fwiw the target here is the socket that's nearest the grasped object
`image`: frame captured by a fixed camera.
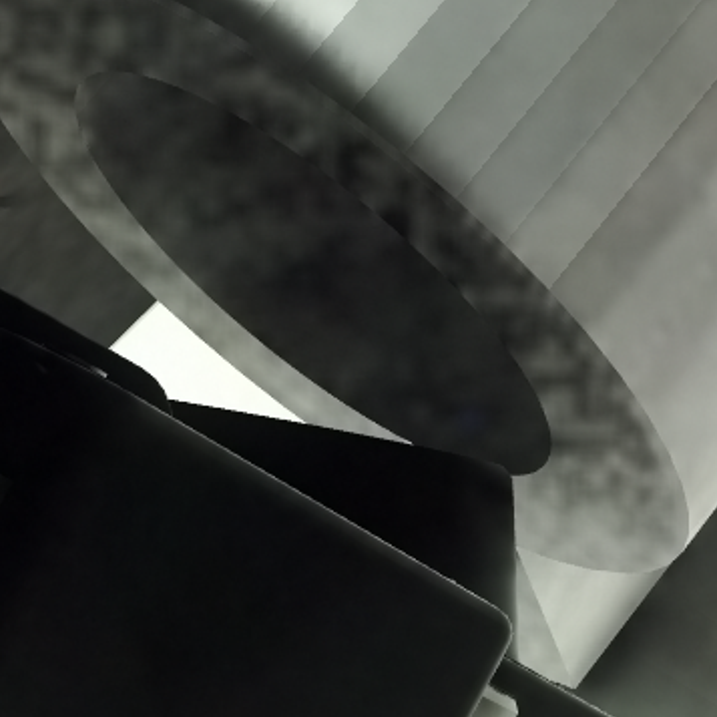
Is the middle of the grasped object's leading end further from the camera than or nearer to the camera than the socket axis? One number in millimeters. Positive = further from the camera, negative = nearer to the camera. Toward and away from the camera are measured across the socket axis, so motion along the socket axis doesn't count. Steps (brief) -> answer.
Leading end at (271, 424), socket at (310, 279)
Gap along the axis ≈ 13.3 mm
Pushed straight in, it lands at (356, 320)
Its miss has a component of 2.7 px further from the camera
Scale that way ≈ 2.98 px/mm
Offset = 2.7 / 2.98 = 0.9 mm
Answer: +0.9
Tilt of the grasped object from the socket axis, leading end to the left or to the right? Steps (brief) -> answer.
Leading end at (271, 424)
10 mm back along its center line: (252, 527)
If it were straight, that would be at (206, 504)
The difference has a component of 50.8 px to the right
At about 10.55 px/mm, that's 50.8 / 10.55 = 4.8 mm
Its rear end leans asin(4.8 / 10) = 29° that way, so its leading end points to the left
Answer: left
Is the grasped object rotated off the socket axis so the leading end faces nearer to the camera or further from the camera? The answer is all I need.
nearer
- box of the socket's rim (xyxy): [75, 71, 551, 474]
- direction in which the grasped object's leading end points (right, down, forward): [0.18, -0.98, 0.05]
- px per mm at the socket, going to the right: 10.4
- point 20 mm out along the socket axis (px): (181, 435)
